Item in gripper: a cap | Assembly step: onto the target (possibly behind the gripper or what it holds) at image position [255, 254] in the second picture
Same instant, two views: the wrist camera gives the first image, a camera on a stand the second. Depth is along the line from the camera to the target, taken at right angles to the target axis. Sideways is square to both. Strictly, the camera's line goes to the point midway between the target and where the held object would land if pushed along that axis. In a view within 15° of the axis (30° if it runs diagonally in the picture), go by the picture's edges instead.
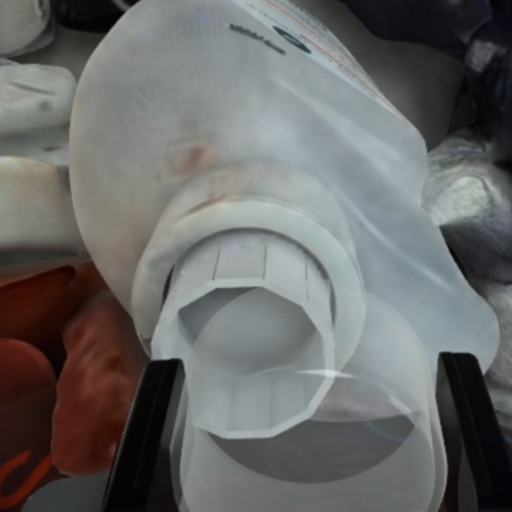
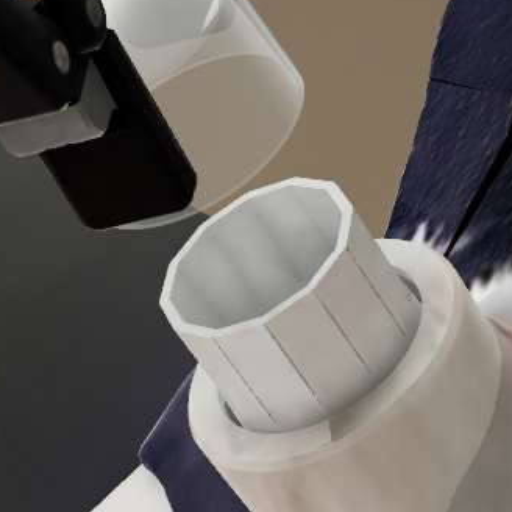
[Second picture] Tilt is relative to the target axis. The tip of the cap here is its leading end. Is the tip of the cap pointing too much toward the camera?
No
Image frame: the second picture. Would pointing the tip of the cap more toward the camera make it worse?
No
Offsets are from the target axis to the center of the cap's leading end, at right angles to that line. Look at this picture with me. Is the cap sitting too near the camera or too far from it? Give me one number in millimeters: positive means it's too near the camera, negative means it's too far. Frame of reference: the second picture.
-14.0 mm
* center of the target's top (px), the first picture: (243, 361)
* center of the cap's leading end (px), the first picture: (307, 388)
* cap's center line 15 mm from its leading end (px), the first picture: (308, 439)
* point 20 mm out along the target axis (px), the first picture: (238, 415)
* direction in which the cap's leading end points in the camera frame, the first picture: [0.04, -0.38, 0.93]
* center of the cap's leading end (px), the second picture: (190, 138)
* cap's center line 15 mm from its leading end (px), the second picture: (150, 78)
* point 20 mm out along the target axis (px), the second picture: (200, 176)
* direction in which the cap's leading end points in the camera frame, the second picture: [0.45, 0.65, 0.61]
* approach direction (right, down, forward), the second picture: [0.48, 0.66, 0.58]
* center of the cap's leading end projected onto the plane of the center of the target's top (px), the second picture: (242, 213)
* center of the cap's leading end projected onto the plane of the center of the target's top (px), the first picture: (305, 339)
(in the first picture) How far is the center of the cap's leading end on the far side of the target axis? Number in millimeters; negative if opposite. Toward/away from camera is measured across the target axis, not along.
-5.9
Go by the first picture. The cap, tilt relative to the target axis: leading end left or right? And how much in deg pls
right, 1°
